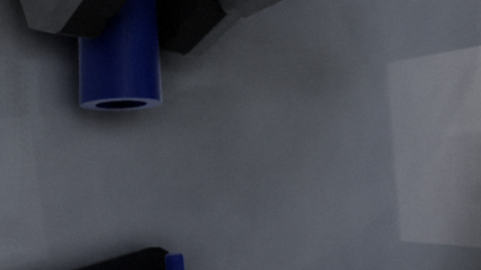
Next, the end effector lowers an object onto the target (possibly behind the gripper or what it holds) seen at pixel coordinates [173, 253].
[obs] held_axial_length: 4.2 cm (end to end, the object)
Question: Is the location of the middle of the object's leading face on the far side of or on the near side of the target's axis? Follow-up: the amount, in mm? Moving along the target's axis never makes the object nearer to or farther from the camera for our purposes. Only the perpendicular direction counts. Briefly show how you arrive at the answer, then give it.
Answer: Lower end at (120, 104), target at (173, 253)
Gap along the axis ≈ 35.4 mm
Pushed straight on, it lands at (139, 254)
Its miss has a component of 2.9 px to the far side
Scale that way ≈ 0.94 px/mm
Offset = 2.9 / 0.94 = 3.1 mm
So: 3.1 mm to the far side
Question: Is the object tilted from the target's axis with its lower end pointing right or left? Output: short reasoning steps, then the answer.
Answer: Lower end at (120, 104)
20 mm back along its center line: (117, 17)
If it were straight, that would be at (109, 16)
The difference has a component of 7.3 px right
At about 4.38 px/mm, that's 7.3 / 4.38 = 1.7 mm
Its back end leans asin(1.7 / 20) = 5° that way, so its lower end points left
So: Left
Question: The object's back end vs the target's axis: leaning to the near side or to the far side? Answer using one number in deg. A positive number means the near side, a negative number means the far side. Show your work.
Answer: If it were straight, the object would be seen about 93° from end-on
It's seen about 99° from end-on
Its back end leans 99 - 93 = 6° to the far side, so its lower end points to the near side
So: -6
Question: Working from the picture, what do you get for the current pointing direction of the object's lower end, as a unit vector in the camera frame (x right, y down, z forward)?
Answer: [0.04, 1.00, 0.00]
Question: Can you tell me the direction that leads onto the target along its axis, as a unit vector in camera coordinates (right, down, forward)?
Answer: [0.13, 0.99, 0.10]
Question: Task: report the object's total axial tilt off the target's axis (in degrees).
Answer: 7
